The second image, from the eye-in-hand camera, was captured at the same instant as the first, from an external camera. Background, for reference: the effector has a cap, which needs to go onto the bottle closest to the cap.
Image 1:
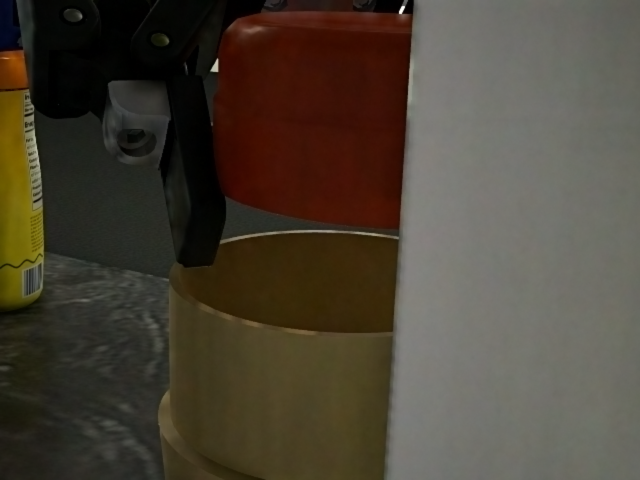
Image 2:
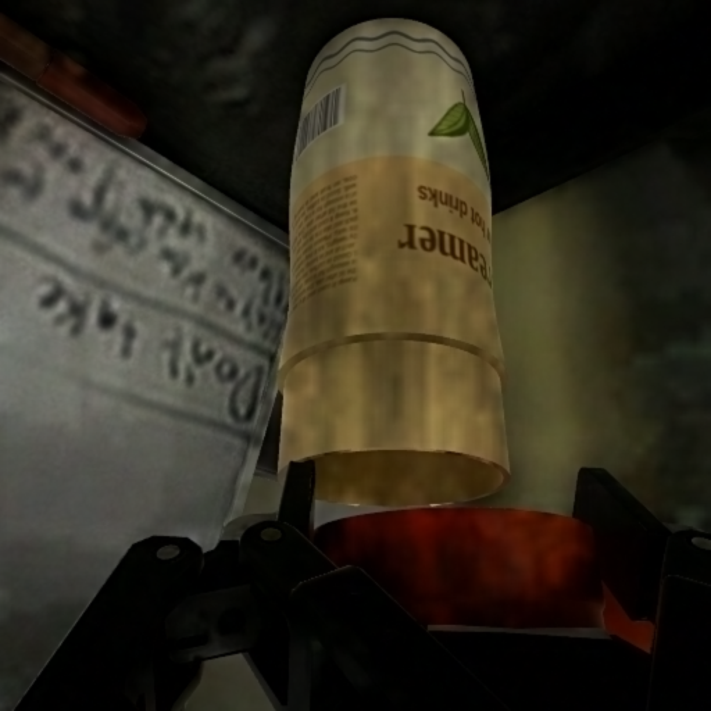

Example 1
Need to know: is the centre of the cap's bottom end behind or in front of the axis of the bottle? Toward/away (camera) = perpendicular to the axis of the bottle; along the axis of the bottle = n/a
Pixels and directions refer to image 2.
in front
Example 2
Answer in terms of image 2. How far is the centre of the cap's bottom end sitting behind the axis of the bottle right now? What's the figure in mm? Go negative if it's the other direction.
-6.4
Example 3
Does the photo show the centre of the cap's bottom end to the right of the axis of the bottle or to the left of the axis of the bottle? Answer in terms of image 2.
right
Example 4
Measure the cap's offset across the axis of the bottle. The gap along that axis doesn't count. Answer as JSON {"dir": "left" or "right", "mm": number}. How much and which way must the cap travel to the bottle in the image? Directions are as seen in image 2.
{"dir": "left", "mm": 15.4}
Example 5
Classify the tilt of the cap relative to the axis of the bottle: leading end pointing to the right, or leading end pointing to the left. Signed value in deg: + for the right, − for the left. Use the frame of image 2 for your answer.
0
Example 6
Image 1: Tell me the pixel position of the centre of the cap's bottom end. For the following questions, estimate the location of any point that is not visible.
[387, 185]
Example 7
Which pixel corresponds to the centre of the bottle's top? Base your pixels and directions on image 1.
[334, 274]
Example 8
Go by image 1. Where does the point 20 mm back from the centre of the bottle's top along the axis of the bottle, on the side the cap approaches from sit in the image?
[338, 179]
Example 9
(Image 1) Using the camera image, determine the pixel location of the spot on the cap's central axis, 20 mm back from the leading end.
[392, 91]
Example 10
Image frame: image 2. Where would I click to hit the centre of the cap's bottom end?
[447, 536]
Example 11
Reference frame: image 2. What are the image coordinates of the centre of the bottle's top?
[391, 483]
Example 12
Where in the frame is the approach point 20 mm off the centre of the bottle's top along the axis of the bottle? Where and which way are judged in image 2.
[392, 553]
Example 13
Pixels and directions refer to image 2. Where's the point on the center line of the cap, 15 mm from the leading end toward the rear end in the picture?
[451, 595]
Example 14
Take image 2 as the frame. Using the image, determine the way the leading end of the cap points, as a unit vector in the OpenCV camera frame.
[0.01, -0.89, 0.45]
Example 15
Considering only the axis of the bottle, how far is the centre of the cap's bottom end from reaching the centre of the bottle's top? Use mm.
16.3 mm
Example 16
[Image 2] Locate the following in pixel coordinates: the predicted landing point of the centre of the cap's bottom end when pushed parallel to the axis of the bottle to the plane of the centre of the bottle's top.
[444, 477]
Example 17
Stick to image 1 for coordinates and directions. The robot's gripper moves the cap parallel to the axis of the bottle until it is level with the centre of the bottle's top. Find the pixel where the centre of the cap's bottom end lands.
[383, 258]
